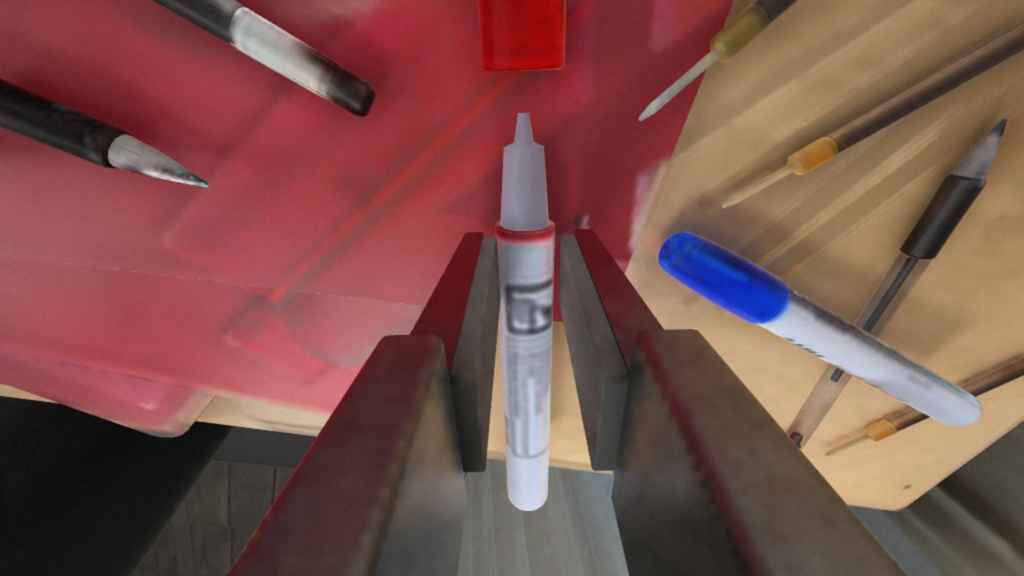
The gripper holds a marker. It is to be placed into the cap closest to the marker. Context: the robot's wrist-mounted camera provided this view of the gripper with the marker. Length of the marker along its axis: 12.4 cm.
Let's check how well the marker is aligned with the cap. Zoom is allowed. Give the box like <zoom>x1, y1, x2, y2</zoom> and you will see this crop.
<zoom>400, 20, 650, 270</zoom>
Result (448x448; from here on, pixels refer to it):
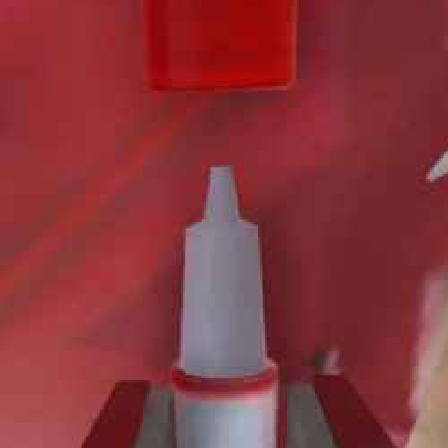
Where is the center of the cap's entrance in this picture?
(220, 91)
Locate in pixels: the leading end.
(221, 166)
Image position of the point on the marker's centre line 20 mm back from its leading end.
(221, 333)
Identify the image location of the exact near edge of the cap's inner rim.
(220, 91)
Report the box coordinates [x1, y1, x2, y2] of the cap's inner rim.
[158, 88, 283, 93]
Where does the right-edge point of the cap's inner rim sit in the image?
(283, 88)
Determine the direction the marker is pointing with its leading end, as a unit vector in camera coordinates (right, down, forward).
[-0.01, -0.90, -0.43]
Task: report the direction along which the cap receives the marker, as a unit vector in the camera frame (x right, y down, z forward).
[-0.04, -0.86, -0.51]
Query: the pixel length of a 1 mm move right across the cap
9.1
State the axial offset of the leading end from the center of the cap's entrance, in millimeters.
8
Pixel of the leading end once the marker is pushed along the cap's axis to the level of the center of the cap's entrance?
(220, 91)
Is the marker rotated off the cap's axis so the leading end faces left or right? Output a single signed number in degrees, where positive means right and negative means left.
1
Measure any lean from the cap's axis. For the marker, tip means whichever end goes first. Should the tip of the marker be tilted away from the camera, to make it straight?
No
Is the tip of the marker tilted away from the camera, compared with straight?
Yes
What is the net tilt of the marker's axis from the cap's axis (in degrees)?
5
